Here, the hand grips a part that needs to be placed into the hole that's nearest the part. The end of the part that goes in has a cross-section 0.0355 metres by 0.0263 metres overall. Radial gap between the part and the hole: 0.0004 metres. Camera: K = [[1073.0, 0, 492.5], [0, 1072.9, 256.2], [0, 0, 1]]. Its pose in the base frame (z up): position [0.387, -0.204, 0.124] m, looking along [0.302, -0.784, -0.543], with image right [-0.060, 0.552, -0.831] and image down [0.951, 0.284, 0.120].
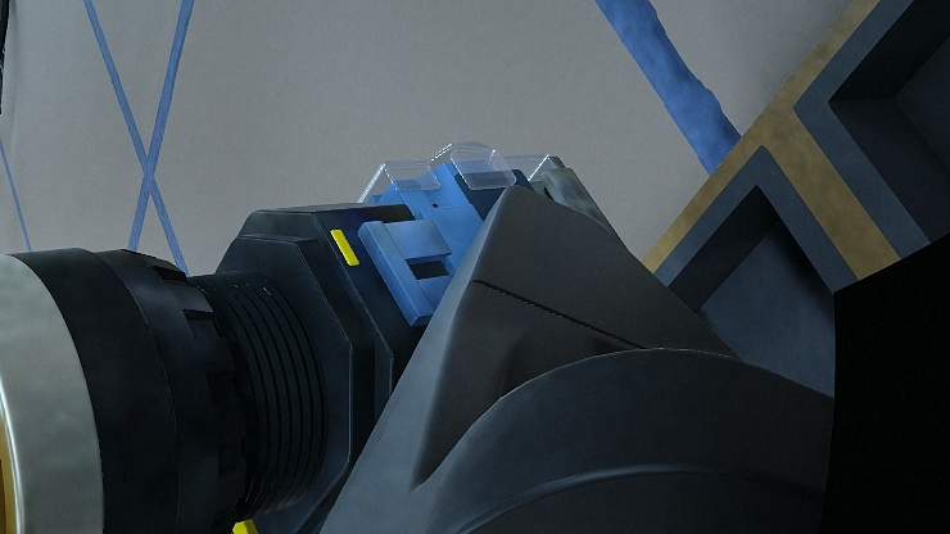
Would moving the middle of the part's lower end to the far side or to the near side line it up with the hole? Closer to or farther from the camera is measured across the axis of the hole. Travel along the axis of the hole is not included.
far side

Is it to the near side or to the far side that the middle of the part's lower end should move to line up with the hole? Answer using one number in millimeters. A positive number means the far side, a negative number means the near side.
3.5

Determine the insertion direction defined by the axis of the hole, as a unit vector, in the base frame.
[0.00, 0.00, -1.00]

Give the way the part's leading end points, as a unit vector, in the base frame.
[0.07, -0.17, -0.98]

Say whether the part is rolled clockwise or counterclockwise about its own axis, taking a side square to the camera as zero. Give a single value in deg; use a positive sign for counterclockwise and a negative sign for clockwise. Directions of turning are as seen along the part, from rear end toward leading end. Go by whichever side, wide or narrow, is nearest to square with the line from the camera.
27.5

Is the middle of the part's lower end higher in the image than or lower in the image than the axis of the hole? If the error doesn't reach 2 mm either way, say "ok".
higher

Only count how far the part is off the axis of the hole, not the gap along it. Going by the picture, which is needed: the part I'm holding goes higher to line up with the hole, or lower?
lower

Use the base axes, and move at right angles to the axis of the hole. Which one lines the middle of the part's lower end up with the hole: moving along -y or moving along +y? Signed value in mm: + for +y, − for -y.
0.4

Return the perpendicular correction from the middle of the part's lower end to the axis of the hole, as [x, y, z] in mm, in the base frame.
[8.2, 0.4, 0.0]

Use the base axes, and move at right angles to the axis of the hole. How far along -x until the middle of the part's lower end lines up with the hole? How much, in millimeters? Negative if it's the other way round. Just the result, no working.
-8.2

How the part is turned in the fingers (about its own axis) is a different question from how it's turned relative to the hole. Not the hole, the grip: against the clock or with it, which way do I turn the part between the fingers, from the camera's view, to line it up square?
against

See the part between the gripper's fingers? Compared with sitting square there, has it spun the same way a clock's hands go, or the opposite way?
It has spun the same way as a clock's hands, by 5.7°.

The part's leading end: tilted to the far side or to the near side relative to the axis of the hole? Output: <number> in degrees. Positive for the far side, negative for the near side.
10.4

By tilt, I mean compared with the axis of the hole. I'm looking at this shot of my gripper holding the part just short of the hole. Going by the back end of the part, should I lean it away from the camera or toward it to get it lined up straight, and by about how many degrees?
Away from the camera, 10.4°

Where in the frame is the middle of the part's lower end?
(541, 326)

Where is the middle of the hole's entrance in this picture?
(734, 347)

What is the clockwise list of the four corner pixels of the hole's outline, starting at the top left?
(756, 182), (877, 360), (713, 496), (624, 336)

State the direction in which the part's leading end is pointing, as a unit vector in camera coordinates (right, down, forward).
[0.72, -0.10, 0.69]

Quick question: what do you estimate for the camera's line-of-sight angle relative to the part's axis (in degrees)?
44.8°

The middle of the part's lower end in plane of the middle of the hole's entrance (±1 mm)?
no

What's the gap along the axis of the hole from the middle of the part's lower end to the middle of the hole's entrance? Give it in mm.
32.6 mm

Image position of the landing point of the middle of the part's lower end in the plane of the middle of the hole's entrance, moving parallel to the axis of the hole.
(740, 288)

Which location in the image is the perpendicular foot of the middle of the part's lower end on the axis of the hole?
(538, 392)
